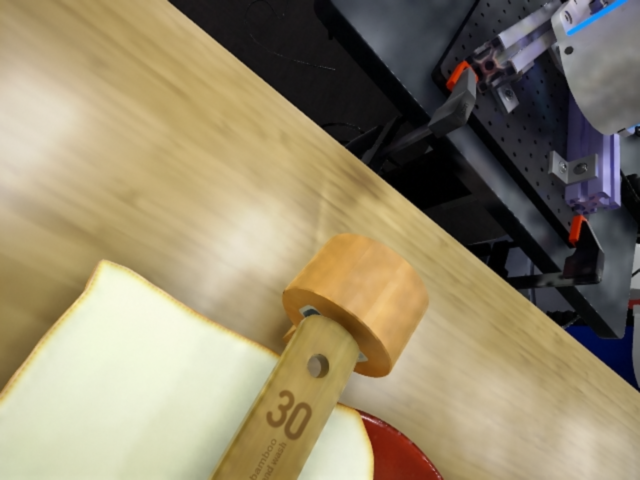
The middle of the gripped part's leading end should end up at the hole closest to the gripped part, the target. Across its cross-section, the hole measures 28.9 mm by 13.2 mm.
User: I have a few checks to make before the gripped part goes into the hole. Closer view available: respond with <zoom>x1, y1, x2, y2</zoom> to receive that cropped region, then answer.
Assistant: <zoom>110, 150, 440, 480</zoom>
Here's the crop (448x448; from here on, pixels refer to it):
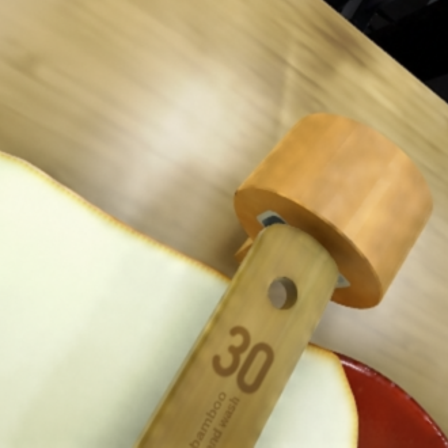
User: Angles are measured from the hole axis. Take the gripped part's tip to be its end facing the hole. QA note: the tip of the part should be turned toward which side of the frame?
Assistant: Right
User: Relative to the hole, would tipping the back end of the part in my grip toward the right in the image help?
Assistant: No
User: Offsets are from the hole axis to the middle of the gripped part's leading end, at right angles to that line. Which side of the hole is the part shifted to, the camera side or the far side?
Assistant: The camera side, 16.1 mm.
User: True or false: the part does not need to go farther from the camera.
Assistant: False
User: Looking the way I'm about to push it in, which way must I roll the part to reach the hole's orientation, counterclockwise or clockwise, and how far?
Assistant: Clockwise, 4°.
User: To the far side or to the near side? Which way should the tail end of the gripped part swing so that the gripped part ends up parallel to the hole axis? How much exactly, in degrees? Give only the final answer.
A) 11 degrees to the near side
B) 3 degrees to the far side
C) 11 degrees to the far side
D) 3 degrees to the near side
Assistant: D
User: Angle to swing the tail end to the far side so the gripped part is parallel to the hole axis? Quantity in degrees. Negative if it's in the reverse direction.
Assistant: -3
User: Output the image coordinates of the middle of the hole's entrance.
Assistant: [302, 250]
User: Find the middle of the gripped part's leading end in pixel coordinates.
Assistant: [308, 238]
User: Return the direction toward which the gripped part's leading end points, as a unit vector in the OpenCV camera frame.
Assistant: [0.50, -0.72, 0.48]
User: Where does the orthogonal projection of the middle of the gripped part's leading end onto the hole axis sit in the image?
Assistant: [297, 256]
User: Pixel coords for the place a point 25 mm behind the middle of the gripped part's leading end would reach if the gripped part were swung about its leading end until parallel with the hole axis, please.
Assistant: [252, 314]
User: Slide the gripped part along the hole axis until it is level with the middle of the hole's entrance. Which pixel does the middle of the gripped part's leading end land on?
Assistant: [312, 232]
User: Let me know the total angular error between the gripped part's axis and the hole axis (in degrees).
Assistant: 7
